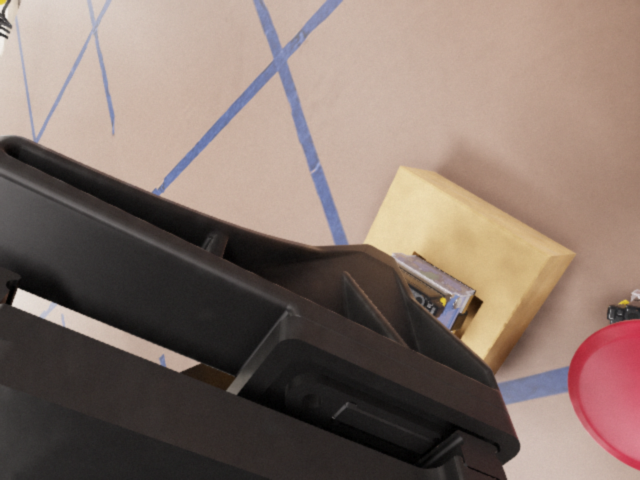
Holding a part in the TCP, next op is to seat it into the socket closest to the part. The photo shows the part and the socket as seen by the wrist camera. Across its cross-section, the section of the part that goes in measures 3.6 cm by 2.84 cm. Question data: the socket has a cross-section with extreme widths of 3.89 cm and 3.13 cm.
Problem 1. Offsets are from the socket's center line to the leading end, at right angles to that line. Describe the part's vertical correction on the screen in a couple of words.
Move it down

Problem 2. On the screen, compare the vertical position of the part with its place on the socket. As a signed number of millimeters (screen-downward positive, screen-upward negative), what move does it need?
+1.5 mm

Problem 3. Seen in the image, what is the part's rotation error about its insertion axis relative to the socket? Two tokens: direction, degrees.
anticlockwise 5

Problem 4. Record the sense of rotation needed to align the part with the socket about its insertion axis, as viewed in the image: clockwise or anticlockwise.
clockwise

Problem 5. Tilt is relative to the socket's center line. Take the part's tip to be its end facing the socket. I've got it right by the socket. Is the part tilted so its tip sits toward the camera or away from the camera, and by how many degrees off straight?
Tip away from the camera, 3°

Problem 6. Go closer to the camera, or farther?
Farther.
